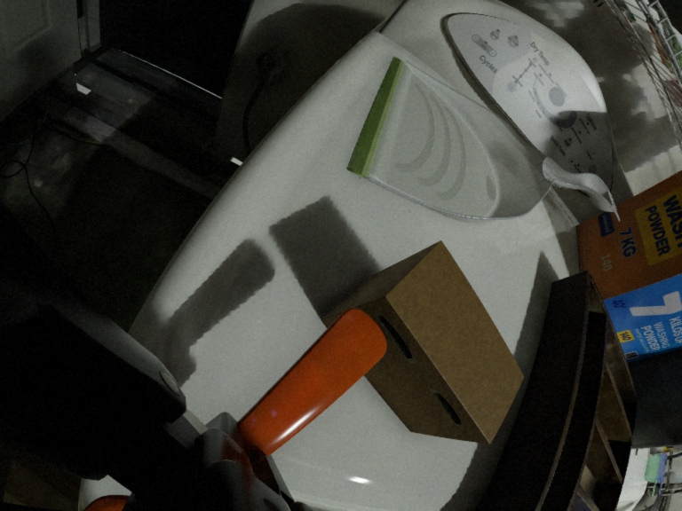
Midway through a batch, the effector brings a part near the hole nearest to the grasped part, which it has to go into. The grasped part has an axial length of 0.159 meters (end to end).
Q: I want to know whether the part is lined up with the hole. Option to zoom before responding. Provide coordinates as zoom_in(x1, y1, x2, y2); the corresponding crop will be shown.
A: zoom_in(260, 220, 520, 480)
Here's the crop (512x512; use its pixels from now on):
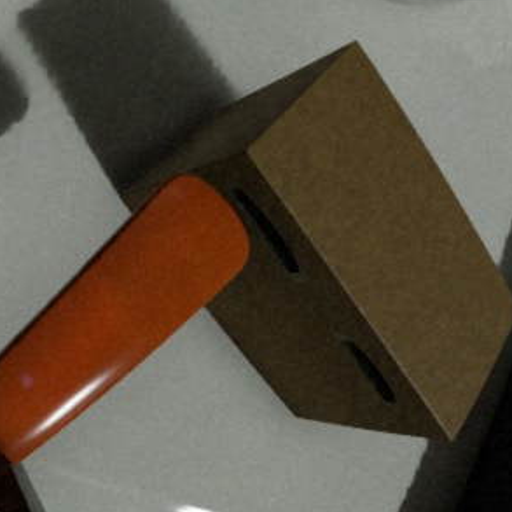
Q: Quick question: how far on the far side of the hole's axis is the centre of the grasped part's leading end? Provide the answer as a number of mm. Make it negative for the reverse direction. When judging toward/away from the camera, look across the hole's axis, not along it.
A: -10.5
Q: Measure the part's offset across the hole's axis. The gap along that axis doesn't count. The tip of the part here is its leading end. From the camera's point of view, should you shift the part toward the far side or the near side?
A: The far side
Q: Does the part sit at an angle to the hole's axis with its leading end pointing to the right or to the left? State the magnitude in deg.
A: 0.0°
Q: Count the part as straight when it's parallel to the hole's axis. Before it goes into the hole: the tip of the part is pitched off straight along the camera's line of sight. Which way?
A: Toward the lens
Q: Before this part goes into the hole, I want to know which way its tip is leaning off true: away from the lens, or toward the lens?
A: Toward the lens
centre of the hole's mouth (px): (267, 231)
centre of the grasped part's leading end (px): (226, 203)
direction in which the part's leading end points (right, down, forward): [0.69, -0.57, 0.45]
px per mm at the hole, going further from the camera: 2.5
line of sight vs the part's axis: 67.2°
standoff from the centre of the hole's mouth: 8.2 mm
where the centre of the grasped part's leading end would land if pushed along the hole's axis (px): (251, 178)
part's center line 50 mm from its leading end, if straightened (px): (27, 389)
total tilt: 7.6°
